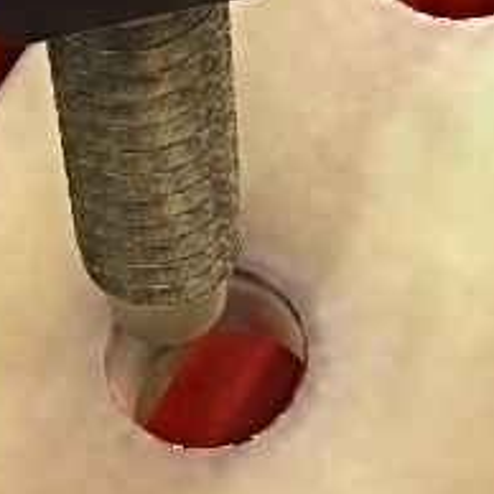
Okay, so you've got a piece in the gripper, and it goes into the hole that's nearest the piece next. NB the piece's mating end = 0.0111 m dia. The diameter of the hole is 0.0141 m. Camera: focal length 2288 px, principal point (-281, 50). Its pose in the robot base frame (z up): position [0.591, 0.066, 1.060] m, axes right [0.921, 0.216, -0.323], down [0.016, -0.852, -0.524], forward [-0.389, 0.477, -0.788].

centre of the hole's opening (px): (205, 356)

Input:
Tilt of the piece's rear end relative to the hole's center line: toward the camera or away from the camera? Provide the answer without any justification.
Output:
away

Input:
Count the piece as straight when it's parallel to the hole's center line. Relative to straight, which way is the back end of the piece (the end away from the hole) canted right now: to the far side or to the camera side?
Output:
Far side

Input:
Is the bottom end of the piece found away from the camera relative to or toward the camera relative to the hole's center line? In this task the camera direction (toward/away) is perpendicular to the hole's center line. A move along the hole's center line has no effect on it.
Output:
away

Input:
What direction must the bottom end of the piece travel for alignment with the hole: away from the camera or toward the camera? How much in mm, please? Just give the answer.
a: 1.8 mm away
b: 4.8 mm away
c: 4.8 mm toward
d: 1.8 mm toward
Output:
d
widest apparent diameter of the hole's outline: 195 px
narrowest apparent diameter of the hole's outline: 176 px
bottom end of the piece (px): (166, 301)

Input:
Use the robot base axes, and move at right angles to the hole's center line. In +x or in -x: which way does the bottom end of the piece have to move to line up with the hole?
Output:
+x

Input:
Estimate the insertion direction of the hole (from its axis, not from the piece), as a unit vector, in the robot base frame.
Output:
[0.00, 0.00, -1.00]

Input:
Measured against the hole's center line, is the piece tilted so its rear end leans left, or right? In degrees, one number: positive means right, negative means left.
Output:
8

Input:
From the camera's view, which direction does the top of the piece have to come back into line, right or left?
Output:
Left

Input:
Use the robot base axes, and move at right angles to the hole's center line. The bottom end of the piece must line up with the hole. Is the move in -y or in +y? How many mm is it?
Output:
-y, 1.1 mm
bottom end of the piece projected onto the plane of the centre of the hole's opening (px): (181, 341)

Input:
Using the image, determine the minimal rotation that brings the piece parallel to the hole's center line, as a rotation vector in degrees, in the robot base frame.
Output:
[9, -5, 0]

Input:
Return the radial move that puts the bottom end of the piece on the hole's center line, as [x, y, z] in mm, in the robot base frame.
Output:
[1.9, -1.1, 0.0]
